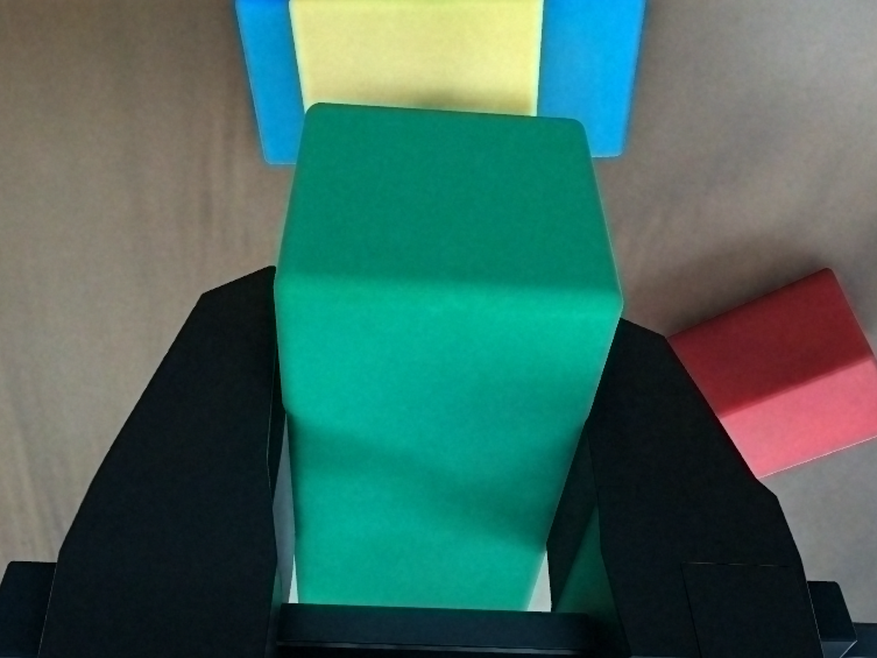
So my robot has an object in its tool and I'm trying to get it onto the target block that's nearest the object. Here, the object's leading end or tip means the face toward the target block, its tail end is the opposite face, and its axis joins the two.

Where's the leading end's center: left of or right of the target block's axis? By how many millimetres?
Right, 0.4 mm
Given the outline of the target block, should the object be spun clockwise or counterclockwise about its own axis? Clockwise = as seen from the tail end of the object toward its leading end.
Counterclockwise
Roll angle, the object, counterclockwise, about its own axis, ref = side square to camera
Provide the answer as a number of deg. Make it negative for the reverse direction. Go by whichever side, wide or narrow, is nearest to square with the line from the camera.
-4
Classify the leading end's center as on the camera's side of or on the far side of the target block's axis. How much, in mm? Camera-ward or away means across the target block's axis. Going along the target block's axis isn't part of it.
Far side, 5.7 mm
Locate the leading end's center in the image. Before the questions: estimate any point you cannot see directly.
[428, 309]
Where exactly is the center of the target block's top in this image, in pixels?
[425, 215]
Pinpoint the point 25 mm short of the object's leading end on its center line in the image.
[427, 465]
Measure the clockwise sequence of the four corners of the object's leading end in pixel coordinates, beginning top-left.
[305, 95], [586, 113], [510, 453], [318, 445]
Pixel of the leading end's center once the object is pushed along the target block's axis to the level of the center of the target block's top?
[428, 247]
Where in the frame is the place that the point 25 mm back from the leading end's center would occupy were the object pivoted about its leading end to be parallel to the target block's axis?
[428, 464]
